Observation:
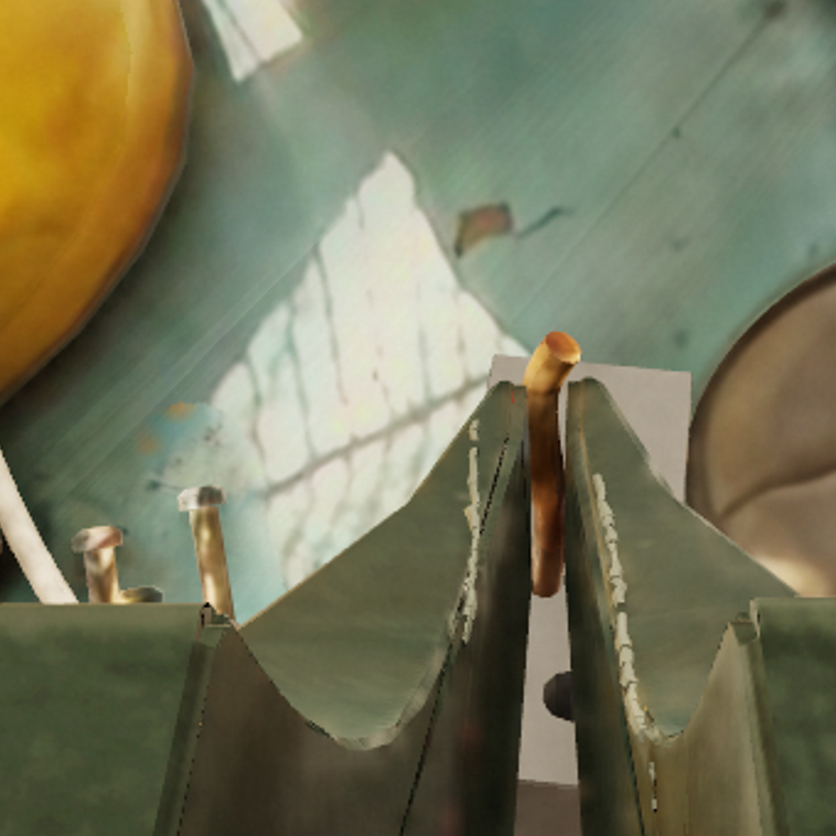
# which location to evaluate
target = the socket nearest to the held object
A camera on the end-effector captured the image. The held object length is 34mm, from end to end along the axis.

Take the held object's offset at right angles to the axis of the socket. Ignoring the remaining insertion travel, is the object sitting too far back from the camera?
No.
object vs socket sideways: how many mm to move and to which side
3.9 mm, right
